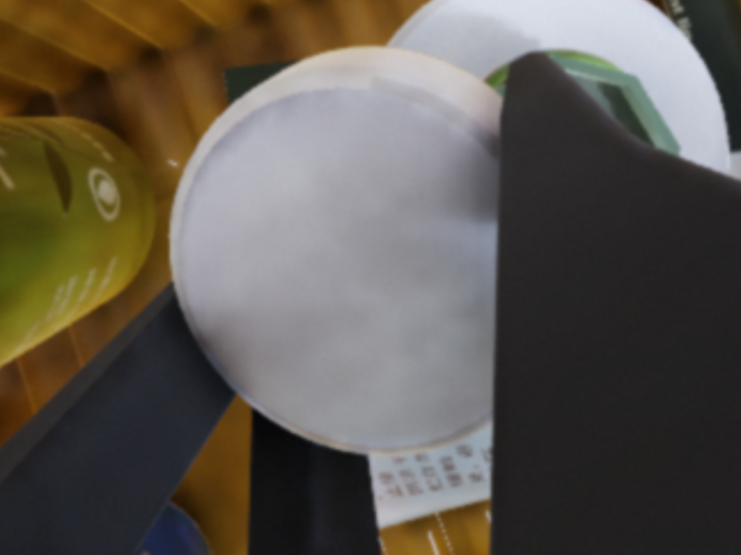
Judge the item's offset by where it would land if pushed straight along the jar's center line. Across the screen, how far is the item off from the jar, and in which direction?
20.5 mm to the left

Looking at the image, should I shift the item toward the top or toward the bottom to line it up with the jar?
Shift it toward the top of the image.

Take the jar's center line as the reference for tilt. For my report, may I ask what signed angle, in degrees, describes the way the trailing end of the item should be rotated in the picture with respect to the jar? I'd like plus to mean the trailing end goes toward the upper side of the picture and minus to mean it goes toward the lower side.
+13°

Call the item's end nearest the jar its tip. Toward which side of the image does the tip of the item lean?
Right

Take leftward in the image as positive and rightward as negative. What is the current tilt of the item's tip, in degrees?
-8°
